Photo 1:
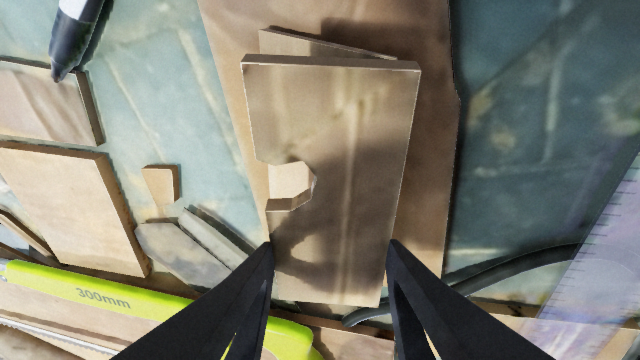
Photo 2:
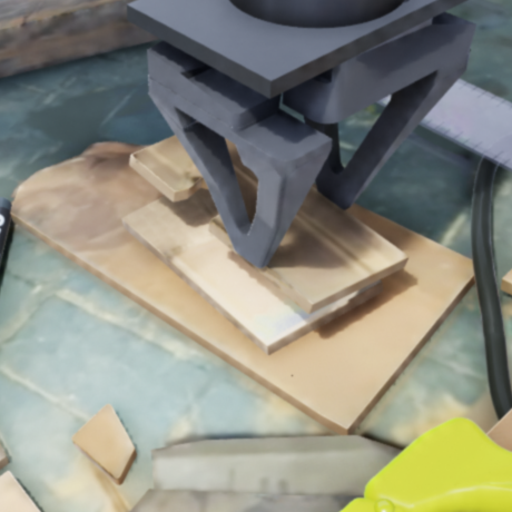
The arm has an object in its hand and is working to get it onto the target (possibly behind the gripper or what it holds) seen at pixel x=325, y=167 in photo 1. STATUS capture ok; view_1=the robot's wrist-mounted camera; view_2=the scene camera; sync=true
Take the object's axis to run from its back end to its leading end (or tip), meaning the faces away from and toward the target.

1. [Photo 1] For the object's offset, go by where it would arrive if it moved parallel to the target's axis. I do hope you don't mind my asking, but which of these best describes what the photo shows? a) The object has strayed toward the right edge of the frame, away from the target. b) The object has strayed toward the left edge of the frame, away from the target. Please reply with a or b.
a
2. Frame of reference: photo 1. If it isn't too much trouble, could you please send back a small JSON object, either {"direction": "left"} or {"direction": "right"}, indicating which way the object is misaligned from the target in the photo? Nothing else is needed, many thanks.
{"direction": "right"}
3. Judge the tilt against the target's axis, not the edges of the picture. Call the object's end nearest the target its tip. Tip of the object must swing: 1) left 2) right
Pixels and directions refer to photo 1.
2
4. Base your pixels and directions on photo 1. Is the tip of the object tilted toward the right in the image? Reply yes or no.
no
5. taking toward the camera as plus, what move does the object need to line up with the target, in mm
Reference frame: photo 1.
+4.0 mm
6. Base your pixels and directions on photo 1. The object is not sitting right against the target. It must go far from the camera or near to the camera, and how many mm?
Near to the camera, by 4.0 mm.
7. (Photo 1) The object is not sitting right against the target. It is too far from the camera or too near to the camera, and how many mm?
Too far from the camera, by 4.0 mm.
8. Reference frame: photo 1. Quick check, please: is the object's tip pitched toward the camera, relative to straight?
Yes
